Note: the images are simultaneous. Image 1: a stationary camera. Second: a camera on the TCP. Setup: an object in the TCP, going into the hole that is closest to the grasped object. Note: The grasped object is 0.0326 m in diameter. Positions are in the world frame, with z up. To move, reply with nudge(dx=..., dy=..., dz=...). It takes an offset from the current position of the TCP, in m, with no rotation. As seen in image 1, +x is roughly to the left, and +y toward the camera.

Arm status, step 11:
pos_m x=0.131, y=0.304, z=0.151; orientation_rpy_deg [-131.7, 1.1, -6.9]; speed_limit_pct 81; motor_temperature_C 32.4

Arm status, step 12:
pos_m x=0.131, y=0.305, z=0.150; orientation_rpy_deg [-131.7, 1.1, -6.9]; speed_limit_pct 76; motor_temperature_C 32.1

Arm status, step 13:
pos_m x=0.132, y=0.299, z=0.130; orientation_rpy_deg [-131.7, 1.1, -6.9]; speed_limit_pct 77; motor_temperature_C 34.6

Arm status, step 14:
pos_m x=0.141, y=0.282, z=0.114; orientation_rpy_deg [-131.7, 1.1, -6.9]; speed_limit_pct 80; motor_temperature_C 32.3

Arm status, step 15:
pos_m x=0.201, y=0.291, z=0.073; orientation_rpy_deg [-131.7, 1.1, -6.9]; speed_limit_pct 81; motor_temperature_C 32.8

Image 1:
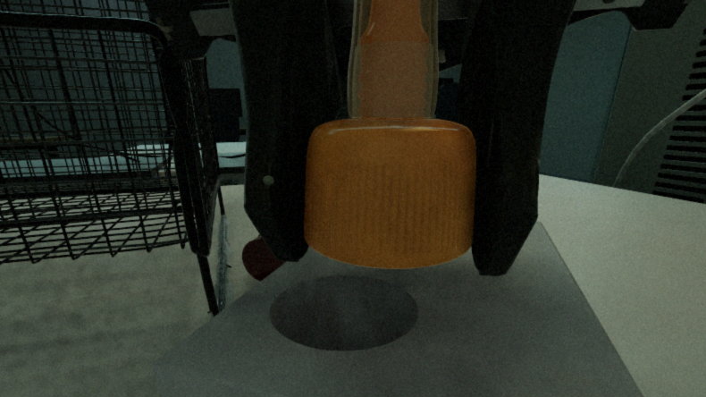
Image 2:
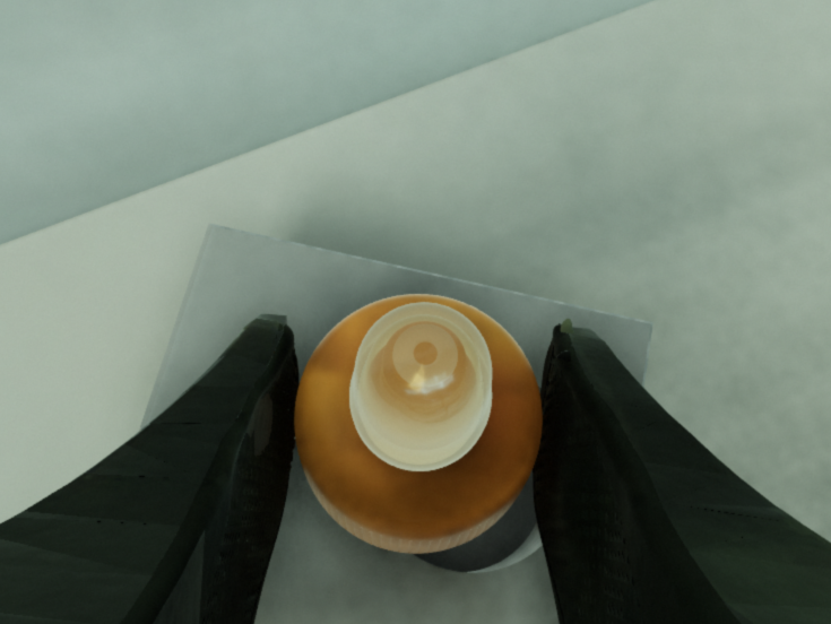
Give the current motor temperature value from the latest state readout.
32.8 C
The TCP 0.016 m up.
nudge(dx=0.000, dy=0.000, dz=0.016)
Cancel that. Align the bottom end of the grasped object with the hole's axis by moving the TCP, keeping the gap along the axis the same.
nudge(dx=0.009, dy=-0.003, dz=0.000)
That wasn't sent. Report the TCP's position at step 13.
x=0.132, y=0.299, z=0.130
